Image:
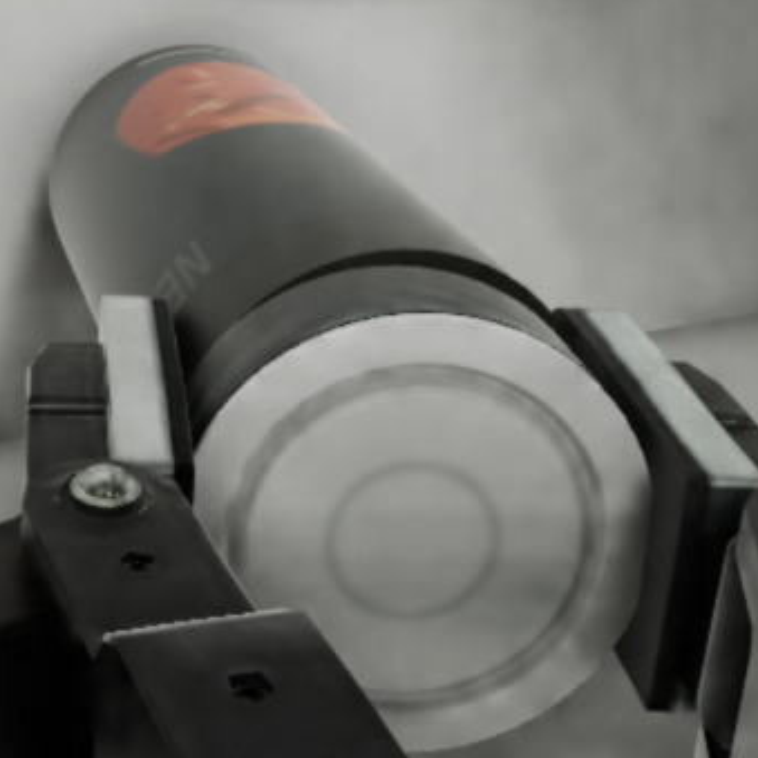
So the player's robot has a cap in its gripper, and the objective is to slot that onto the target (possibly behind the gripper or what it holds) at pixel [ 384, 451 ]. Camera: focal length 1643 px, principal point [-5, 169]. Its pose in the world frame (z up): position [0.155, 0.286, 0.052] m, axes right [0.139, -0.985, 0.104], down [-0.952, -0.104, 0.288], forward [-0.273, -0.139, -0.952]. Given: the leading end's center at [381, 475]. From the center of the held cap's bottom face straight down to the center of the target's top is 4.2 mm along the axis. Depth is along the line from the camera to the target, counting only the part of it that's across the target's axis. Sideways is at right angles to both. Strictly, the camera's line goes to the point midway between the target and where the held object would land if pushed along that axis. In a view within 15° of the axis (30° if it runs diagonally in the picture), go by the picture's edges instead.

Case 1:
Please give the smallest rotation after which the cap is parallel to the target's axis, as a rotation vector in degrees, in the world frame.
[7, -1, 0]
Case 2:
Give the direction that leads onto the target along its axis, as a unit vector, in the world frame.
[0.00, 0.00, -1.00]
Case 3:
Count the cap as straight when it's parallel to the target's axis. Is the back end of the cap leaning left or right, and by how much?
Left, 4.6°
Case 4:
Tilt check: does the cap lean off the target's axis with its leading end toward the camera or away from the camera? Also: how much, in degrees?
away, 5.8°
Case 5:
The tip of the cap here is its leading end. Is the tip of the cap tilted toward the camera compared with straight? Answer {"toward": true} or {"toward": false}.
{"toward": false}
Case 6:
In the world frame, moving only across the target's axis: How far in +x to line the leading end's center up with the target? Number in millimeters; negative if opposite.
1
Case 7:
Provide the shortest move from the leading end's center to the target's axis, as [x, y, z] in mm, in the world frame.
[0.5, -1.6, 0.0]
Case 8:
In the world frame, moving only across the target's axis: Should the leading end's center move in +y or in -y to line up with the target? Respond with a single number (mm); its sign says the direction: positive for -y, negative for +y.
2
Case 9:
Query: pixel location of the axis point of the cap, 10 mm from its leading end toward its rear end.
[405, 526]
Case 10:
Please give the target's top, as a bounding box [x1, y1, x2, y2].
[171, 249, 592, 638]
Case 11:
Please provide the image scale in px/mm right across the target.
10.7
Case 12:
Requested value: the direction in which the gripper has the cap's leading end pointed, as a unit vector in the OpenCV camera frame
[0.02, -0.25, 0.97]
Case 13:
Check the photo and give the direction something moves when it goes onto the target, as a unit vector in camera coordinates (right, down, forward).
[-0.10, -0.29, 0.95]
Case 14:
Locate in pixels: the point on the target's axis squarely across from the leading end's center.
[399, 472]
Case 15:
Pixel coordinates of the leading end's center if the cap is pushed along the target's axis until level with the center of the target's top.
[366, 454]
